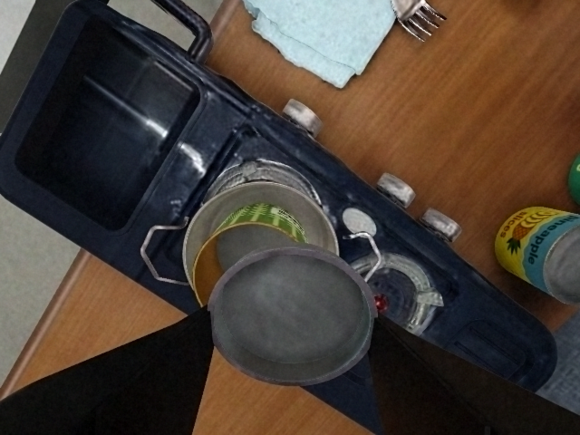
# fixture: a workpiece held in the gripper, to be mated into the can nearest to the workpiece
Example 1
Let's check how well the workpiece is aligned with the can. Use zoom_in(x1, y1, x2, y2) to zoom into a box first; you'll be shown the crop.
zoom_in(190, 125, 500, 435)
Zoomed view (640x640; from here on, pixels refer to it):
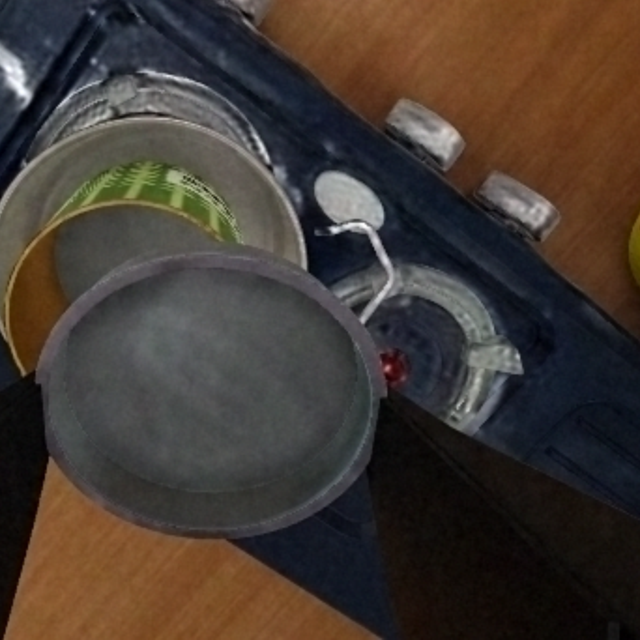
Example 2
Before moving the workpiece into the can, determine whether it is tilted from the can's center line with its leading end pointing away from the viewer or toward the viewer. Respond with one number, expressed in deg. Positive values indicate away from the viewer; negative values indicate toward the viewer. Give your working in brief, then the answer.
If it were straight, the workpiece would be seen about 30° from end-on
It's seen about 38° from end-on
Its rear end leans 38 - 30 = 8° away from the viewer, so its leading end points toward the viewer
Answer: -8
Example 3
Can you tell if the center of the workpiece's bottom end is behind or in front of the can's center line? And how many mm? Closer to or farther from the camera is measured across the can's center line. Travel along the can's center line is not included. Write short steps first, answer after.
Leading end at x=209, y=373, can at x=131, y=322
Gap along the axis ≈ 30.3 mm
Pushed straight in, it lands at x=209, y=310
Its miss has a component of 22.4 px toward the viewer
Scale that way ≈ 3.77 px/mm
Offset = 22.4 / 3.77 = 5.9 mm
Answer: 5.9 mm in front
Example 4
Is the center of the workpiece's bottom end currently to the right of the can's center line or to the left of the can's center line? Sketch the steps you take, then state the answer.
Leading end at x=209, y=373, can at x=131, y=322
Gap along the axis ≈ 30.3 mm
Pushed straight in, it lands at x=209, y=310
Its miss has a component of 75.8 px to the right
Scale that way ≈ 4.05 px/mm
Offset = 75.8 / 4.05 = 18.7 mm
Answer: right
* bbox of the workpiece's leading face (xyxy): [62, 239, 359, 486]
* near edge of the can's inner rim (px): x=146, y=204
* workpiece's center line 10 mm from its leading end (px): x=208, y=409
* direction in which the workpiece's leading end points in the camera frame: [0.02, -0.36, 0.93]
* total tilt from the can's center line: 8°
